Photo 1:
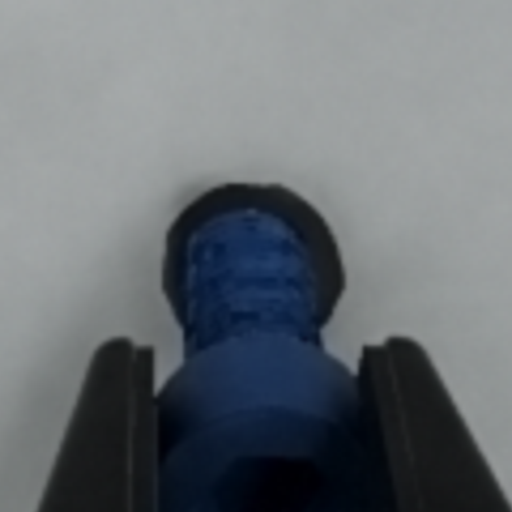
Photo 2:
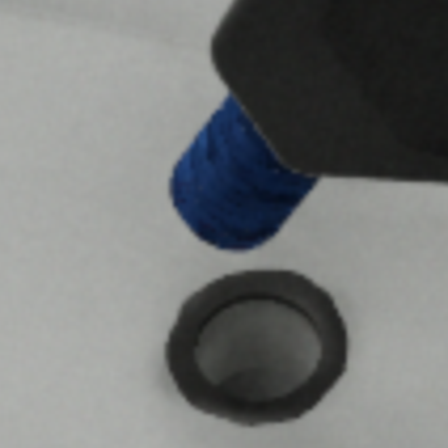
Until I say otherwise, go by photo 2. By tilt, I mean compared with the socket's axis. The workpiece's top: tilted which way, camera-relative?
Toward the camera.
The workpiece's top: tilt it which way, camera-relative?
Away from the camera.
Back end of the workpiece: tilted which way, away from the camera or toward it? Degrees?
Toward the camera, 5.2°
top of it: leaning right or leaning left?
right
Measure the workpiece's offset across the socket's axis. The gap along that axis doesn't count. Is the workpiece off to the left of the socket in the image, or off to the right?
It's off to the left.
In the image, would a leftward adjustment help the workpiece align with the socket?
No
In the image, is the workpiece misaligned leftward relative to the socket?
Yes
